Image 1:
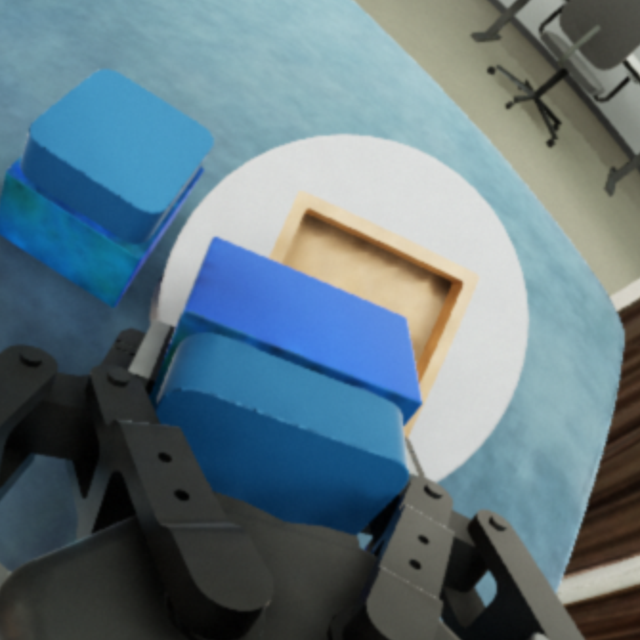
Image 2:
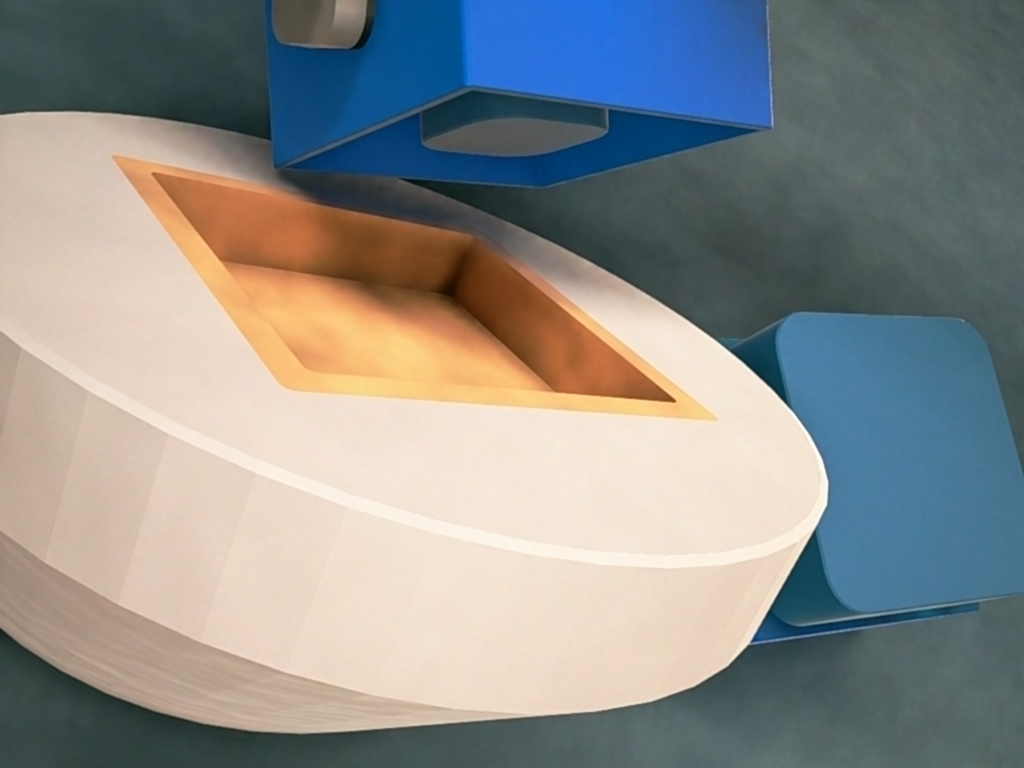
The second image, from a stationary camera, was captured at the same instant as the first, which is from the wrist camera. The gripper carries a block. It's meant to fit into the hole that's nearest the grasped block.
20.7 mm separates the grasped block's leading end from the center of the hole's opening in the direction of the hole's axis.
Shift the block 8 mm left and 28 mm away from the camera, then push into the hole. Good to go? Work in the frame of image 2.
No. That move goes the wrong way. Tilt the block's back end 24° right and 22° toward the camera, pivoting on its leading end. Move the block 8 mm left and 28 mm toward the camera. Then guide it straight in.
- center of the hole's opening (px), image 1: x=352, y=326
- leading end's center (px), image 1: x=271, y=354
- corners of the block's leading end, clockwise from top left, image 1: x=213, y=234, x=408, y=318, x=317, y=445, x=152, y=385
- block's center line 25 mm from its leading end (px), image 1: x=264, y=409
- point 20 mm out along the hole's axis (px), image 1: x=361, y=331
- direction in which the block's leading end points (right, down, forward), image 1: [0.06, -0.57, 0.82]
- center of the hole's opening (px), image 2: x=411, y=285
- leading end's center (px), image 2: x=514, y=149
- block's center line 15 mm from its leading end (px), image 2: x=510, y=62
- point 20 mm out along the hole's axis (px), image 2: x=456, y=163
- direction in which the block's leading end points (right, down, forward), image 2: [0.05, 1.00, 0.02]
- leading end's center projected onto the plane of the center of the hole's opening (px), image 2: x=472, y=258
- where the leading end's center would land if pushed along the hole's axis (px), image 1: x=271, y=347
